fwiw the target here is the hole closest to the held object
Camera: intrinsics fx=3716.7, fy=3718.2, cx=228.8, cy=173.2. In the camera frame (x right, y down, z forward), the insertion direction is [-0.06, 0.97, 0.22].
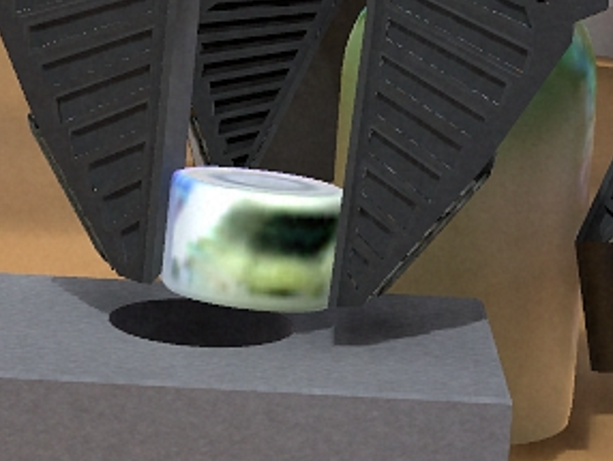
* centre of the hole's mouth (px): (202, 322)
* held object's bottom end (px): (247, 295)
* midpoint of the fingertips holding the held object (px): (251, 272)
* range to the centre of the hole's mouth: 47.4 cm
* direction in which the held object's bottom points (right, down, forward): [-0.12, 0.98, 0.13]
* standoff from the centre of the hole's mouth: 2.9 mm
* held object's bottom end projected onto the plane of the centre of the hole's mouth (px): (246, 317)
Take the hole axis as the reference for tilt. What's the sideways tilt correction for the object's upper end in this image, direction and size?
Left, 3.6°
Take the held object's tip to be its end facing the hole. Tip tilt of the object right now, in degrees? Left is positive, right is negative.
+3.6°
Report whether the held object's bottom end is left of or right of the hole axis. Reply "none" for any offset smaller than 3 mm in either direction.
right
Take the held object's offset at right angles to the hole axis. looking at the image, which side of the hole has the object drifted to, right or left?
right
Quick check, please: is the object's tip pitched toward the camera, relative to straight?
Yes
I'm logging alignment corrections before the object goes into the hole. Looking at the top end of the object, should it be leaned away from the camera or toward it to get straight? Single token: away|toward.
toward
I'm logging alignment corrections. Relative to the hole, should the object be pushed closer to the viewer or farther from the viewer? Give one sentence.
It should be pushed closer to the viewer.
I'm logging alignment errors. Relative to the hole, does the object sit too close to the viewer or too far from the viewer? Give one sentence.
It sits too far from the viewer.
